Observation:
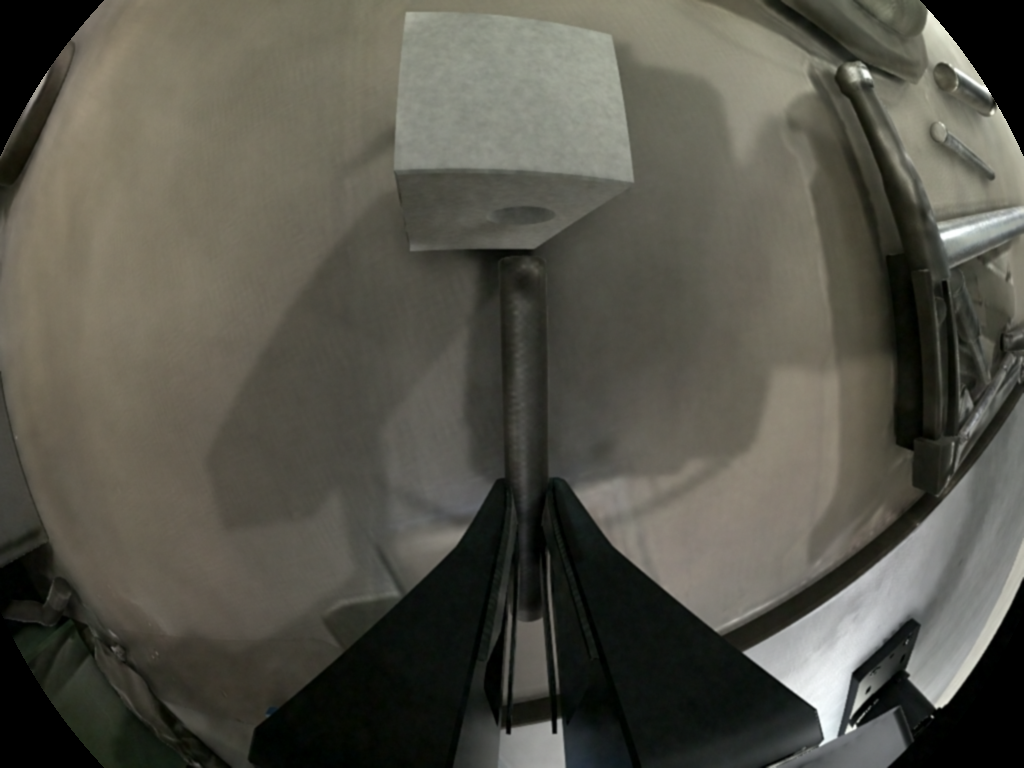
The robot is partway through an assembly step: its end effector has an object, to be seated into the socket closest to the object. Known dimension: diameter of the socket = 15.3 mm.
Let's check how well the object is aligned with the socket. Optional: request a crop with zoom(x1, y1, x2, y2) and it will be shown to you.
zoom(410, 200, 680, 470)
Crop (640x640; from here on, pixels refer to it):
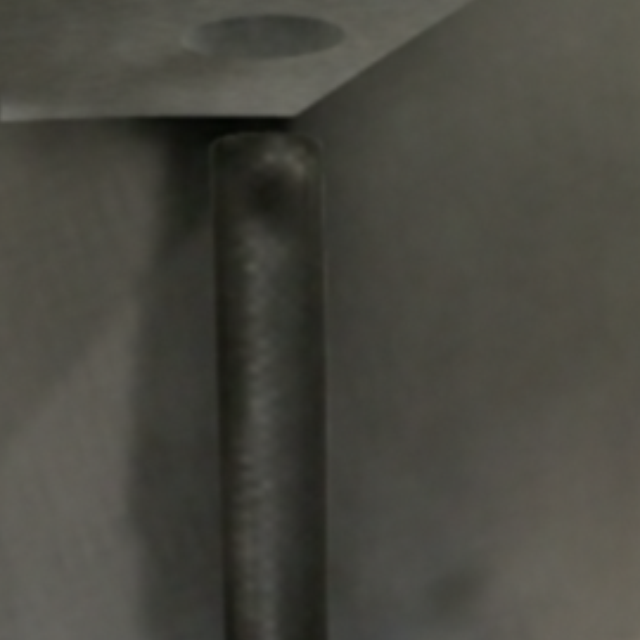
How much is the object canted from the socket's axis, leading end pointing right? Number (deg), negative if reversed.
1
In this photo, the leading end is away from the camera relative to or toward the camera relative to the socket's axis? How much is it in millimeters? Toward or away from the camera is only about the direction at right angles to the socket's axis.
away, 4 mm
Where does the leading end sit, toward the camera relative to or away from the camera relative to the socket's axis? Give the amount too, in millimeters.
away, 4 mm
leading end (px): (265, 140)
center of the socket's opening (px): (263, 38)
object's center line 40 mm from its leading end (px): (275, 545)
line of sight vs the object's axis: 80°
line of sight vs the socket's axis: 74°
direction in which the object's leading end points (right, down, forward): [-0.03, -0.99, -0.15]
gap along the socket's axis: 9 mm
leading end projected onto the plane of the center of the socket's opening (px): (262, 50)
